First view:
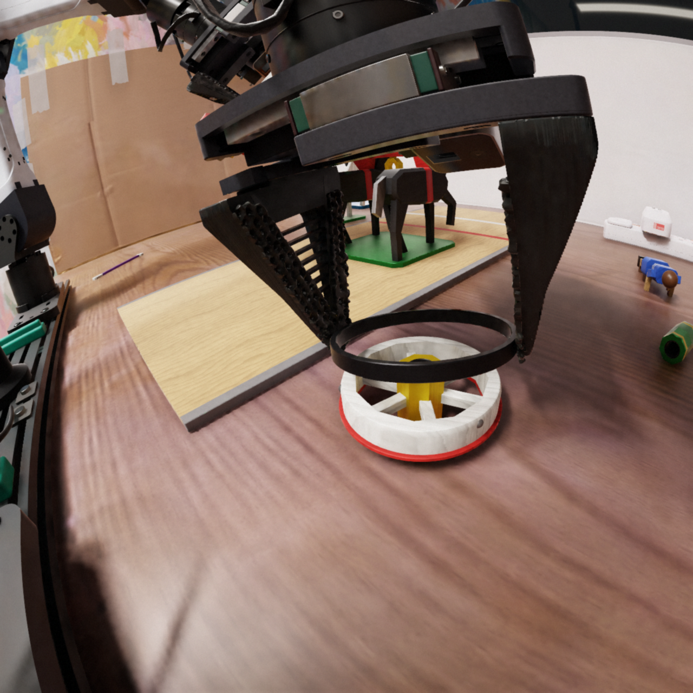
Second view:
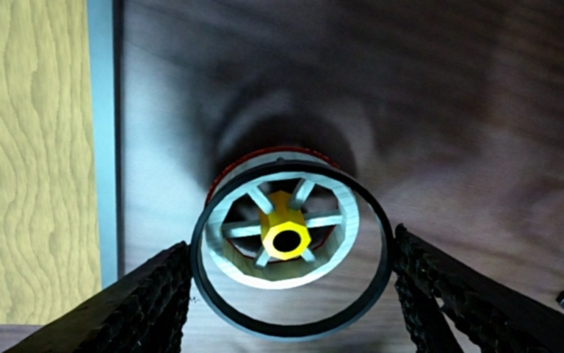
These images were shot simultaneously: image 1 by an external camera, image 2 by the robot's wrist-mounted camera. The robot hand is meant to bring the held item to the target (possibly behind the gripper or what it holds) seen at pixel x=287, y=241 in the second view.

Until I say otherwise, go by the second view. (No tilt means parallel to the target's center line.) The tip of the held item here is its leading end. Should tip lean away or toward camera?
toward
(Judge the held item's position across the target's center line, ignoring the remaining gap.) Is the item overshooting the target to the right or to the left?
right
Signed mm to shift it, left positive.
1 mm
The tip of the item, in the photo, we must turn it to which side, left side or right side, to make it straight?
left
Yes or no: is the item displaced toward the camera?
Yes
